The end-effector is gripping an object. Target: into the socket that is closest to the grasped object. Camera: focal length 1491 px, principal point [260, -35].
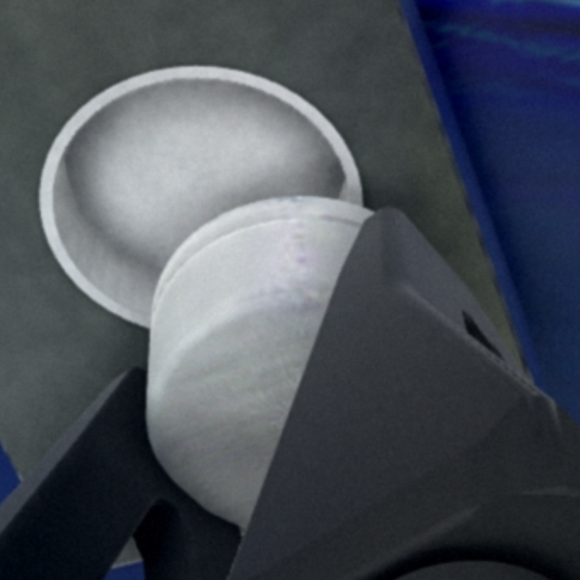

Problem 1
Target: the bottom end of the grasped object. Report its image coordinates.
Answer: [297, 318]

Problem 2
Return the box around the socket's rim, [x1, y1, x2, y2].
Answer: [52, 78, 349, 326]

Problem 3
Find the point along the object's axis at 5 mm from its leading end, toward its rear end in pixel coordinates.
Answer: [299, 349]

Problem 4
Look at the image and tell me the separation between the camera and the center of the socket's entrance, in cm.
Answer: 16.0 cm

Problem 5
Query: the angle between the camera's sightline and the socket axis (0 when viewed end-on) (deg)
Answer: 35

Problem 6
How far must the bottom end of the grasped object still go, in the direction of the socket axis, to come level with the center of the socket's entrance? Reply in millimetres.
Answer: 5 mm

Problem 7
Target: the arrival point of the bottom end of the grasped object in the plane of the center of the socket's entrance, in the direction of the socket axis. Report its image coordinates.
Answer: [297, 289]

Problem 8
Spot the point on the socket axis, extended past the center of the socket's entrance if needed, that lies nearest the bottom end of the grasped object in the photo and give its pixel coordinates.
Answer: [198, 235]

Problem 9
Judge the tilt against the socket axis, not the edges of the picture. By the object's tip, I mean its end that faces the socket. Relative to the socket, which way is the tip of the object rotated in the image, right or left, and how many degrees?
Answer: Left, 2 degrees

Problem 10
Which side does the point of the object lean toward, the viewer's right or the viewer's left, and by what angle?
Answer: The viewer's left, 2°

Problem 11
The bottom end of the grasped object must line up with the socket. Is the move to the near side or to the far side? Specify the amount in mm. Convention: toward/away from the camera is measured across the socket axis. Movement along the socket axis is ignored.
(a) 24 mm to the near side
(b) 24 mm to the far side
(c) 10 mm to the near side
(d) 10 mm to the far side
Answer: c

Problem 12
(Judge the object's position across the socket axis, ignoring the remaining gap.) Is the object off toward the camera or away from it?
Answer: away
